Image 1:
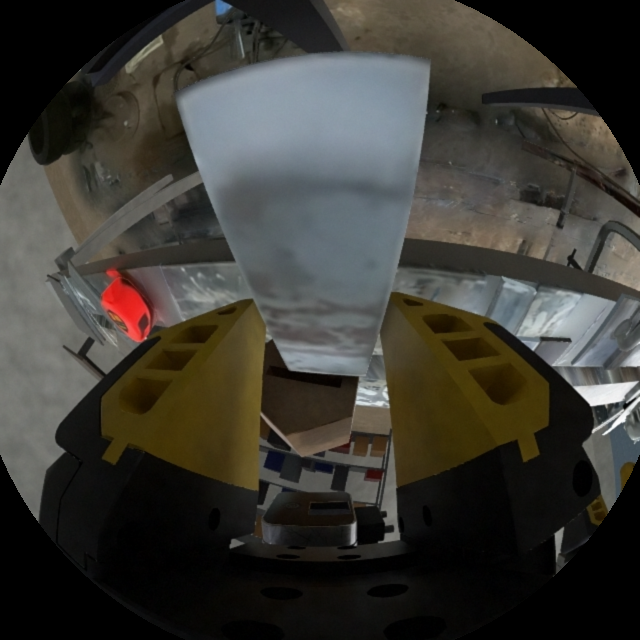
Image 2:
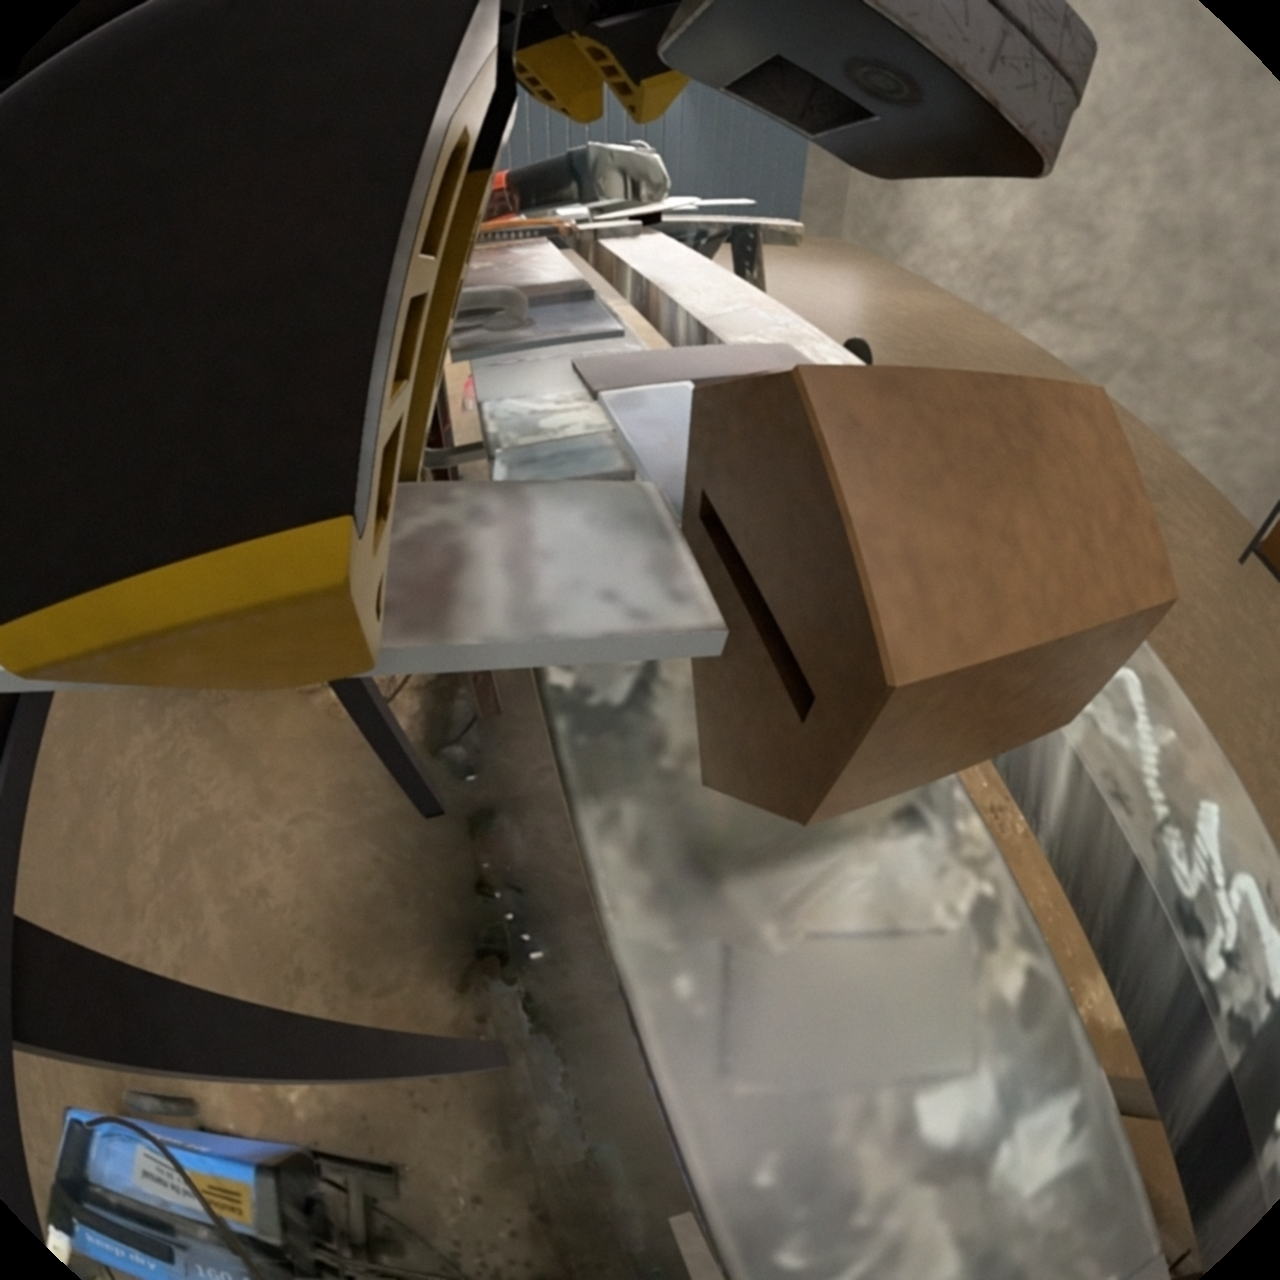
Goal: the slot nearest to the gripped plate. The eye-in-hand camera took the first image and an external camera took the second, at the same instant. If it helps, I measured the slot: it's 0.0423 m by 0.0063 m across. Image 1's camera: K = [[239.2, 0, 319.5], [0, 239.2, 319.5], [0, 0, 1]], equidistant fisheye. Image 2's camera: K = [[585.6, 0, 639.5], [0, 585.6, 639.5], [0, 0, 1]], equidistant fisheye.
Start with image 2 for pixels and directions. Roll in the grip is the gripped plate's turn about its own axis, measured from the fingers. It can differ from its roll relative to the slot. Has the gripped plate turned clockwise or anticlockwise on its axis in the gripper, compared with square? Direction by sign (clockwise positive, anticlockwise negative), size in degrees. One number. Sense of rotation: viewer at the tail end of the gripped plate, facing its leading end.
7
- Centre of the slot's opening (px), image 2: (747, 590)
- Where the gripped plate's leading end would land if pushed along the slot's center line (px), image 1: (327, 374)
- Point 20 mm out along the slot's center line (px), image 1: (297, 356)
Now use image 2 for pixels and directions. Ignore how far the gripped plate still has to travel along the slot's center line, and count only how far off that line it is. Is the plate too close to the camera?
No.
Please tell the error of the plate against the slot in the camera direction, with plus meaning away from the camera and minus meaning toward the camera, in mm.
+12 mm
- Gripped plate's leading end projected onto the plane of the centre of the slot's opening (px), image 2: (715, 551)
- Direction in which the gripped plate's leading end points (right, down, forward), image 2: [0.96, -0.05, 0.27]
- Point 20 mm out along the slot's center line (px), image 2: (610, 614)
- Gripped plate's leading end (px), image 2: (687, 555)
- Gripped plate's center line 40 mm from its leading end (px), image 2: (428, 561)
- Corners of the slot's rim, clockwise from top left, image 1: (269, 365), (342, 377), (340, 388), (265, 374)
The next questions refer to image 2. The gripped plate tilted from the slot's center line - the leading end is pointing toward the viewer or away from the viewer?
Away
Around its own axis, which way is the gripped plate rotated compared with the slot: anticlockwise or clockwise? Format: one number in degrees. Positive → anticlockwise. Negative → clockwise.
6
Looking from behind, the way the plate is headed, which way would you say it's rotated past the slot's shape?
Counterclockwise.
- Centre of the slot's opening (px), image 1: (303, 376)
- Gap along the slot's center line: 5 mm
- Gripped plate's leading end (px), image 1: (327, 370)
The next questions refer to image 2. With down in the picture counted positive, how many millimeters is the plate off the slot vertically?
-7 mm
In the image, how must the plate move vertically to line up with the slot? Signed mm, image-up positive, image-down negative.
-7 mm
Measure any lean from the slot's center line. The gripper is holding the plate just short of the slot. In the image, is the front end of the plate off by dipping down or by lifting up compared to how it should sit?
down
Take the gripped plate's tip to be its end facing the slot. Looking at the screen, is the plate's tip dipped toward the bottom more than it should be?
Yes
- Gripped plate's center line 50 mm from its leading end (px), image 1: (321, 317)
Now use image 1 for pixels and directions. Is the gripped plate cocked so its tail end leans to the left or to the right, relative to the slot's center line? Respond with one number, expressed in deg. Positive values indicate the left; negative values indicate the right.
1
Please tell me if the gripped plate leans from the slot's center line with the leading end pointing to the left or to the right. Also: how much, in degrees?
Right, 1 degree
